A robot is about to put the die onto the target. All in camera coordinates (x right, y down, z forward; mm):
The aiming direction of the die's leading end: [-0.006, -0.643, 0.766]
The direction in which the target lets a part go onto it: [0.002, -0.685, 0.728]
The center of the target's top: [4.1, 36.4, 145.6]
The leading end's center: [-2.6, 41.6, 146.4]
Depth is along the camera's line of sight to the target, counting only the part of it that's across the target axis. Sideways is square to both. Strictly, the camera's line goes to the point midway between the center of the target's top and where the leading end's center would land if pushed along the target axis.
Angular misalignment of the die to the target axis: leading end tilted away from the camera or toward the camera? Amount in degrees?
3.3° away
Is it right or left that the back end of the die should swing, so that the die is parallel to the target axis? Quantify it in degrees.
0.4° left
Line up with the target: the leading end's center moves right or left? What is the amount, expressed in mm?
6.8 mm right
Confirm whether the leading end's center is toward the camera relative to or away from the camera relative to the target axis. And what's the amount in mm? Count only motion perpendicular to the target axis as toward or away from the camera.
4.3 mm away
